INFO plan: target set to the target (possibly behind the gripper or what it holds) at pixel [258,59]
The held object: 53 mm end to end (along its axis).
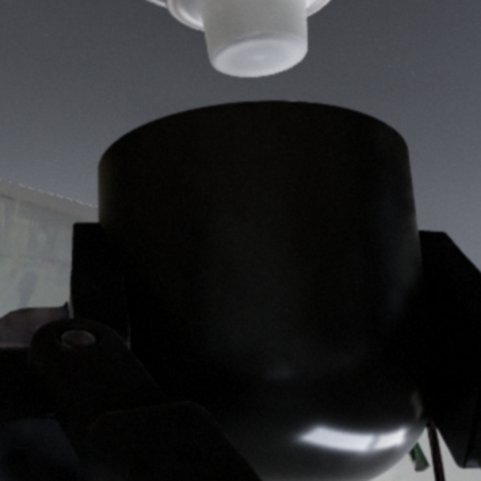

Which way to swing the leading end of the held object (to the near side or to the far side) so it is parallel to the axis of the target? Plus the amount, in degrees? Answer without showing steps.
4 degrees to the near side

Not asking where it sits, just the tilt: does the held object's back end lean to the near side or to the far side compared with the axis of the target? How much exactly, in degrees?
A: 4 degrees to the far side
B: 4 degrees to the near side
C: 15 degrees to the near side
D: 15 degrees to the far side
B

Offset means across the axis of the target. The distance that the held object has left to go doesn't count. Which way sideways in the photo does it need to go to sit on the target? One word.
right

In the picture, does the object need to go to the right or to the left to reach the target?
It needs to go to the right.

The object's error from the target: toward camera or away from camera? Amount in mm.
Toward camera, 4 mm.

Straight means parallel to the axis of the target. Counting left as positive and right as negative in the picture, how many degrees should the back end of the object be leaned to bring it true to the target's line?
-2°

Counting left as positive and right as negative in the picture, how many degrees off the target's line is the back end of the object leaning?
2°

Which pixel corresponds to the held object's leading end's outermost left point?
[100, 179]

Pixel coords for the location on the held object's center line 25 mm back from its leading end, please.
[258, 310]

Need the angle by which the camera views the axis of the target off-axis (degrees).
65

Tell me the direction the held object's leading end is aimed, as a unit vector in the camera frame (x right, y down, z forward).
[0.02, -0.92, 0.40]

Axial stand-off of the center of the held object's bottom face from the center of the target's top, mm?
22 mm

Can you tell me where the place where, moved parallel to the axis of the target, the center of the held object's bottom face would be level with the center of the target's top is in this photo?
[237, 52]
